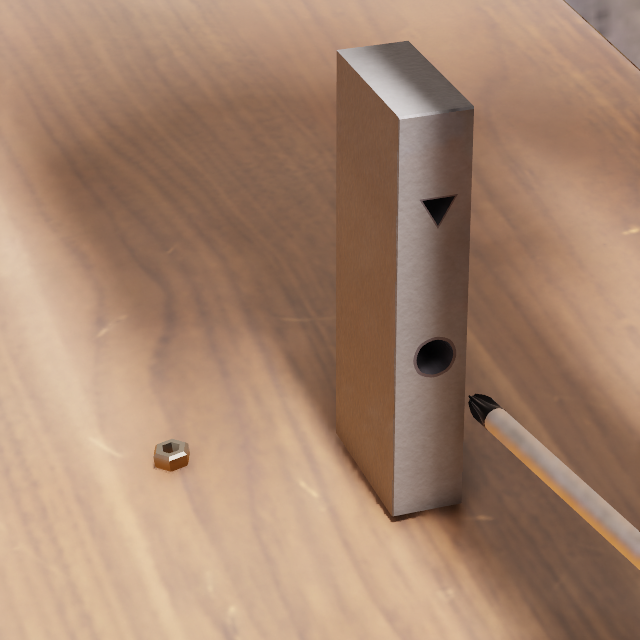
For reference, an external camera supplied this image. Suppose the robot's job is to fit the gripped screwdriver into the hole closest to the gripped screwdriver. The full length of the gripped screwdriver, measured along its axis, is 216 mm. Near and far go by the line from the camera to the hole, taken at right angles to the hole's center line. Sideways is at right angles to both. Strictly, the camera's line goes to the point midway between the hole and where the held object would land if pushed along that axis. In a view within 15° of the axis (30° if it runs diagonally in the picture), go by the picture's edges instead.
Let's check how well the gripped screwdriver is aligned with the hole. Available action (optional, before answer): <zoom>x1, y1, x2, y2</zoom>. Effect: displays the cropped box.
<zoom>400, 330, 550, 480</zoom>
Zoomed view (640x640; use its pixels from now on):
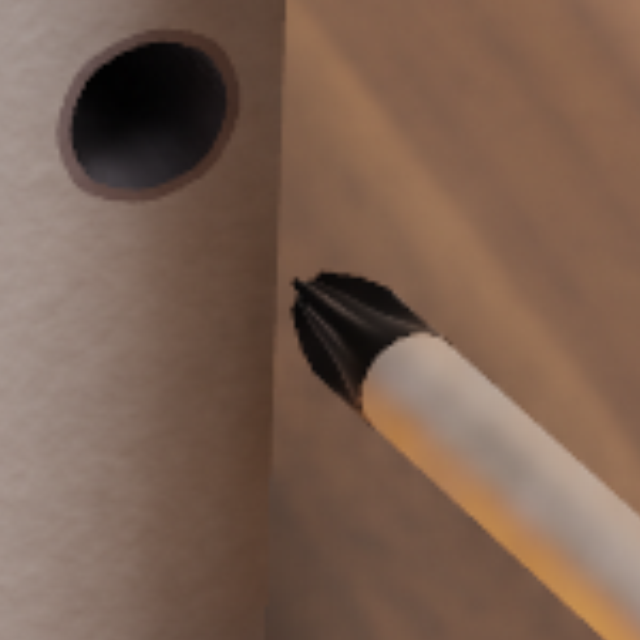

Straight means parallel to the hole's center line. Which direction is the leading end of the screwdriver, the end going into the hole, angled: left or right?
left

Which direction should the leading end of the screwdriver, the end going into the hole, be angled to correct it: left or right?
right

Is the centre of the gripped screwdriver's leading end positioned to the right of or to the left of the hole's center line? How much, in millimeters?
1.0 mm right

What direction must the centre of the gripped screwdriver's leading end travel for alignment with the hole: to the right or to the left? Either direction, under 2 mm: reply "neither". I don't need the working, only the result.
neither

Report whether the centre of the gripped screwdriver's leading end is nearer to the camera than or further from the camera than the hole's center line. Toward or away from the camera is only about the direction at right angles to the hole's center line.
Further

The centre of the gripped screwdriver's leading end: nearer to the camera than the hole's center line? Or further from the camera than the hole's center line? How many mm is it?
9.0 mm further
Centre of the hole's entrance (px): (148, 116)
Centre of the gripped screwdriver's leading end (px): (308, 291)
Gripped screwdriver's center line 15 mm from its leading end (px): (445, 417)
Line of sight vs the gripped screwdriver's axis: 42 degrees
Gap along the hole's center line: 9.8 mm
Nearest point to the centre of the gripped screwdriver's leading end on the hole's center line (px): (213, 199)
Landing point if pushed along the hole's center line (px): (242, 207)
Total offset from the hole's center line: 9.0 mm
